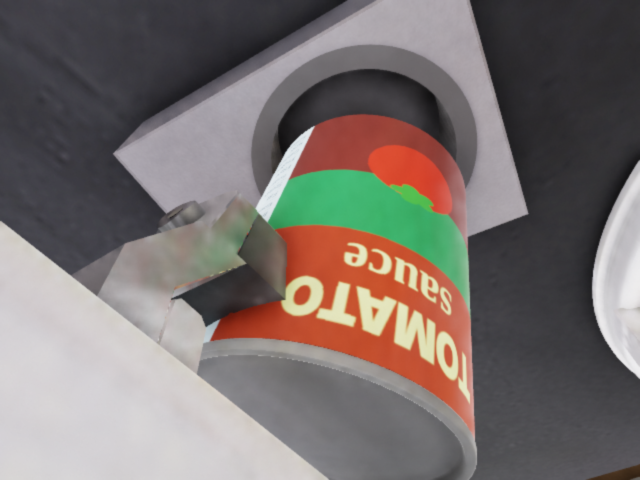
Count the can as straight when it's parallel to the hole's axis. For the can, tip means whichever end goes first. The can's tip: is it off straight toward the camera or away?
Toward, by 4°.

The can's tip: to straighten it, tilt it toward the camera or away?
Away, by 4°.

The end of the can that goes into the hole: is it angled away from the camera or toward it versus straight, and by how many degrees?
Toward the camera, 4°

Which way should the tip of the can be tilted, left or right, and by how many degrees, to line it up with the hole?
Left, 14 degrees

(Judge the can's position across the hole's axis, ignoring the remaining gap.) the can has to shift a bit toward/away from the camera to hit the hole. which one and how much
toward, 5.1 mm
